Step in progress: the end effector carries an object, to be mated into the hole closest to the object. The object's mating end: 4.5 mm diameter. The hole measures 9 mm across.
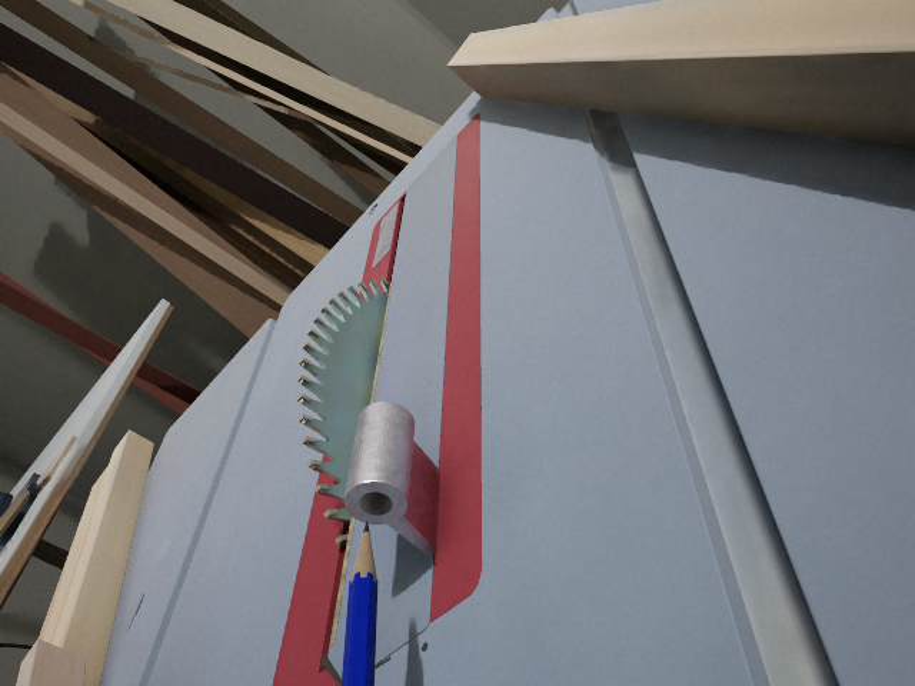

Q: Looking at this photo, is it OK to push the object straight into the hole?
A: No. Swing the object's rear end 3° to the left and 6° further from the camera, pivoting on its leading end. Move the object 1.7 mm to the right and 4.2 mm further from the camera. Then push it straight in.
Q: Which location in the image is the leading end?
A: [367, 521]
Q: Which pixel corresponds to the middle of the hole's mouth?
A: [376, 503]
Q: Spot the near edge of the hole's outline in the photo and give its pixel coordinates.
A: [377, 492]
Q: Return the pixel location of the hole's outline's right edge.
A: [392, 505]
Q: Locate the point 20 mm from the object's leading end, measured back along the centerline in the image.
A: [363, 581]
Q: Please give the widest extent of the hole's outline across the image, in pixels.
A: 34 px
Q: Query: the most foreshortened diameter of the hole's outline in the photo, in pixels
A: 23 px
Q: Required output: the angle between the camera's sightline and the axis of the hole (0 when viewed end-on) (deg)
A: 48°
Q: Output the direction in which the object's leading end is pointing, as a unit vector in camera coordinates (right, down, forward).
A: [-0.06, -0.51, 0.86]
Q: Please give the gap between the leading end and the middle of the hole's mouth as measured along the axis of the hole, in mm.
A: 10.1 mm
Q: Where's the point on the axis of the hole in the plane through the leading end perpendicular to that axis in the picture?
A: [372, 533]
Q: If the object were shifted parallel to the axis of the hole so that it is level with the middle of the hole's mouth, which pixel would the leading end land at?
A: [371, 492]
